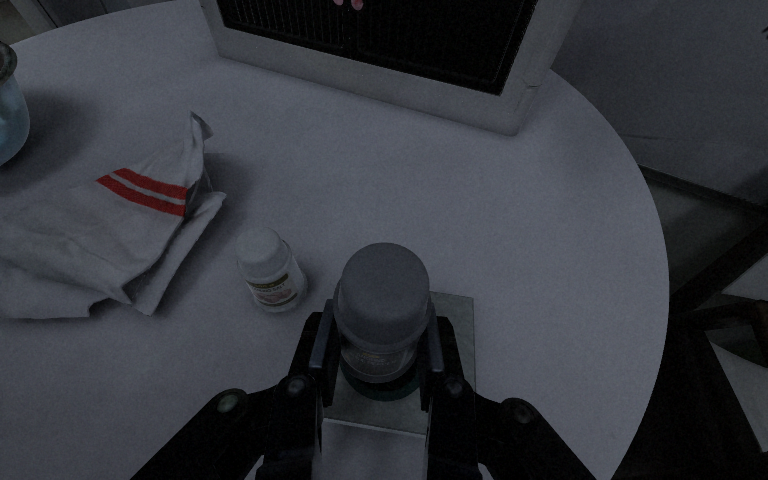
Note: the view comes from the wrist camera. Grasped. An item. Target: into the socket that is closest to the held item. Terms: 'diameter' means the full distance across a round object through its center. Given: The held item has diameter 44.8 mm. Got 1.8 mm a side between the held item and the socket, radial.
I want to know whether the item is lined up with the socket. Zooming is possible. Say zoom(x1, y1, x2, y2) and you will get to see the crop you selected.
zoom(270, 200, 530, 460)
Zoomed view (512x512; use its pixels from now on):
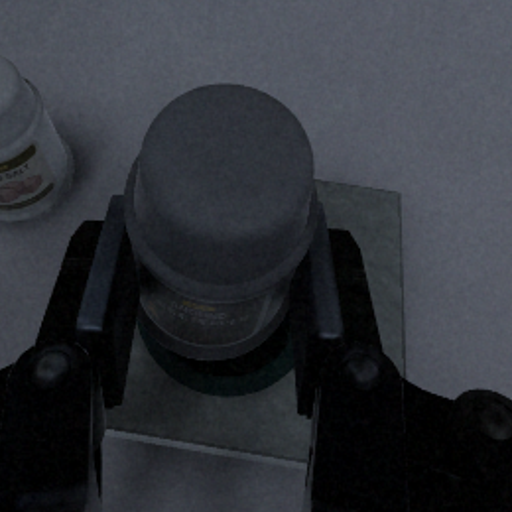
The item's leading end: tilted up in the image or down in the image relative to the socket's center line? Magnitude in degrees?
Up, 1 degree
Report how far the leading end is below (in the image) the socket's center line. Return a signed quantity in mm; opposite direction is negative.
3.2
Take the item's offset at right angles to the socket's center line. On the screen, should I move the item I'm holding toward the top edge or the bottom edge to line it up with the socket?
top
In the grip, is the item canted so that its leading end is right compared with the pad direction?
No
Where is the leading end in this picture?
[211, 268]
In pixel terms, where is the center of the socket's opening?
[226, 291]
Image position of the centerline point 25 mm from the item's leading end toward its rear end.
[215, 237]
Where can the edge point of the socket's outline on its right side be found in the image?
[302, 293]
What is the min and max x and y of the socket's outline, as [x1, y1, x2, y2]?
[151, 219, 302, 376]
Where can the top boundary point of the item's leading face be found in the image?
[212, 188]
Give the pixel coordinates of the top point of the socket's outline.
[226, 218]
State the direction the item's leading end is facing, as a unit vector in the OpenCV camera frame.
[-0.06, 0.55, 0.83]
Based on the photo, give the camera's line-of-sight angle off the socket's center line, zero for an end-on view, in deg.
15 degrees
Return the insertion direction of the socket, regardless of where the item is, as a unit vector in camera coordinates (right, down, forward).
[-0.06, 0.56, 0.82]
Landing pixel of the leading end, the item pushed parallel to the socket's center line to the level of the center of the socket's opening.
[206, 302]
